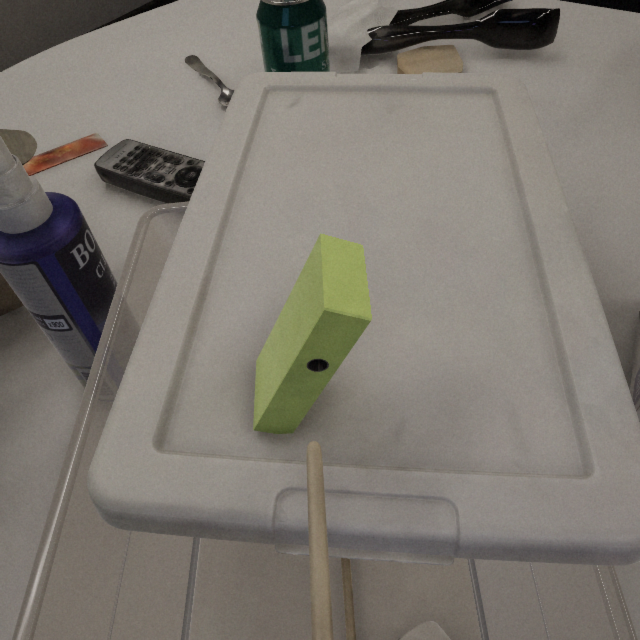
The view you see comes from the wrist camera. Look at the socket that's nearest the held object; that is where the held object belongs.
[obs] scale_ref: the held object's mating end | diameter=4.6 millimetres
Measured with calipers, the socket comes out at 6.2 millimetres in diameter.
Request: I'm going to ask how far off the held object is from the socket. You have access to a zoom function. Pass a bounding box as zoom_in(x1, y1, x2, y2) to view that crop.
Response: zoom_in(230, 320, 470, 560)
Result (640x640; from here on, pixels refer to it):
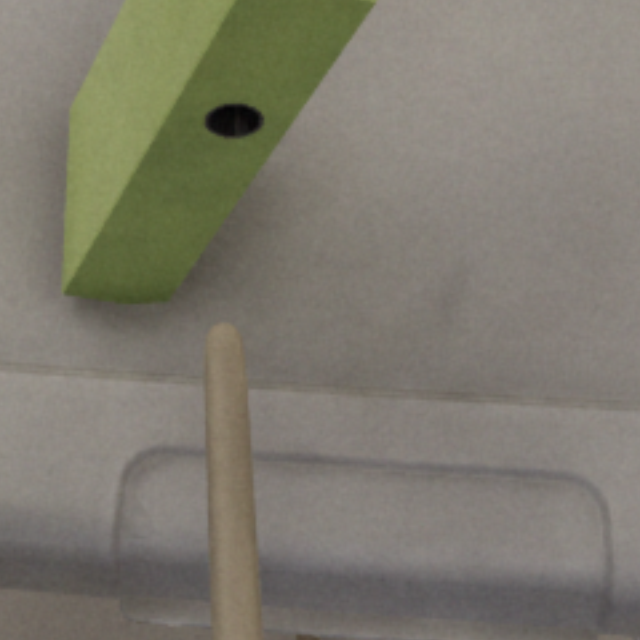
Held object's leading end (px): (223, 332)

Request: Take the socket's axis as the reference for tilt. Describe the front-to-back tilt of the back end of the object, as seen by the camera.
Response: Leaning toward the camera
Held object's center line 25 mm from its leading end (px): (232, 539)
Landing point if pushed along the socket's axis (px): (217, 121)
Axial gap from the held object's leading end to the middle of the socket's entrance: 28.2 mm

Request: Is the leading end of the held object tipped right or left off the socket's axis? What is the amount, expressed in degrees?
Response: Left, 1°
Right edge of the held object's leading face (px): (243, 331)
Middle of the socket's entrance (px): (234, 121)
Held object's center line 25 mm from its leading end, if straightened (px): (230, 563)
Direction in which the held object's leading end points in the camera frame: [-0.04, -0.62, 0.78]
